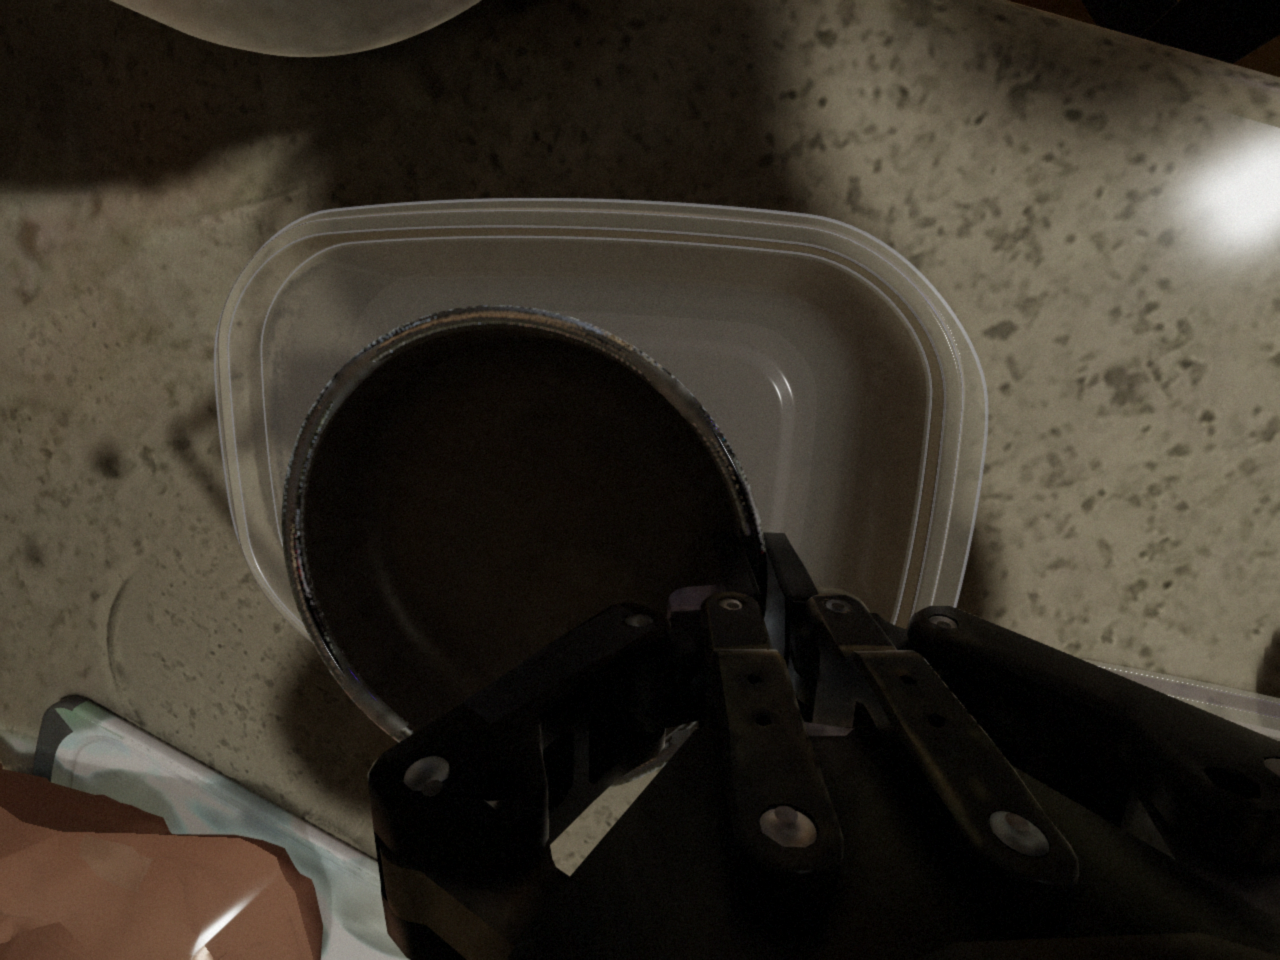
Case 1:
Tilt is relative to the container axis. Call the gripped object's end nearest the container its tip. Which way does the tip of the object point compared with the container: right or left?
Left
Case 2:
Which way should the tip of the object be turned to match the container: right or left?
Right
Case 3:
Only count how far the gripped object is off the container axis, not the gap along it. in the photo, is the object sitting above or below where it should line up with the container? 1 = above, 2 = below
2
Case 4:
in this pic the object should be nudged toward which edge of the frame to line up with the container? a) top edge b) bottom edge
a
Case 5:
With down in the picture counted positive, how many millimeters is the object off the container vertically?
15.9 mm
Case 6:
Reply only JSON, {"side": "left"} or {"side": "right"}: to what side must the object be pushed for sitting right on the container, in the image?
{"side": "left"}
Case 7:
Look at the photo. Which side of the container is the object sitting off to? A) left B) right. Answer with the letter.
B
